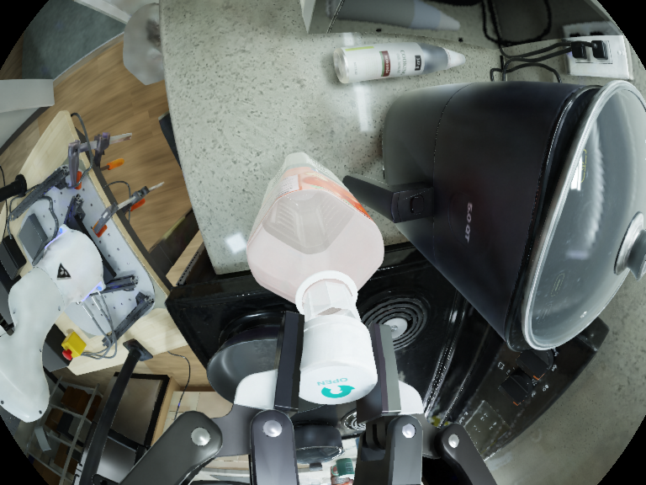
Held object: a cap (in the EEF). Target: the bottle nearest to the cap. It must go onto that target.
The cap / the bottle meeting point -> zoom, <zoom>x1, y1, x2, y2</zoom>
<zoom>260, 240, 430, 410</zoom>
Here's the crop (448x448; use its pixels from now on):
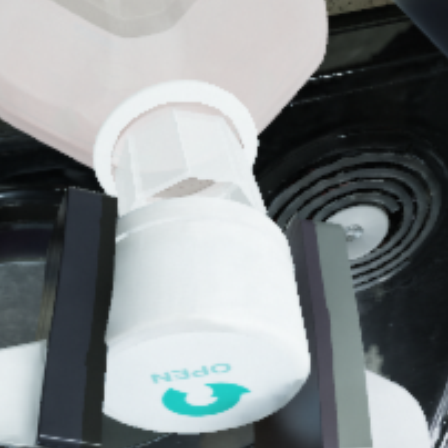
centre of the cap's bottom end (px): [189, 268]
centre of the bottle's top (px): [194, 225]
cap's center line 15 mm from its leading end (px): [197, 348]
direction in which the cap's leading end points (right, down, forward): [-0.05, -0.45, 0.89]
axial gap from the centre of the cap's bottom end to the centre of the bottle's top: 0.0134 m
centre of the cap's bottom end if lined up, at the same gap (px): [208, 283]
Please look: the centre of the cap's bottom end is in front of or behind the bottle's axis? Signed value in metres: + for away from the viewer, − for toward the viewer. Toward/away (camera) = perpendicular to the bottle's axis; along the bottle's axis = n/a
-0.0046
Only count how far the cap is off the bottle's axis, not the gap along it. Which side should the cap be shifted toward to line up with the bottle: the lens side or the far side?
the far side
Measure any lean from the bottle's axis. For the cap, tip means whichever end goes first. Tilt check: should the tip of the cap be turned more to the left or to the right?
left
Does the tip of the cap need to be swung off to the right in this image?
No.
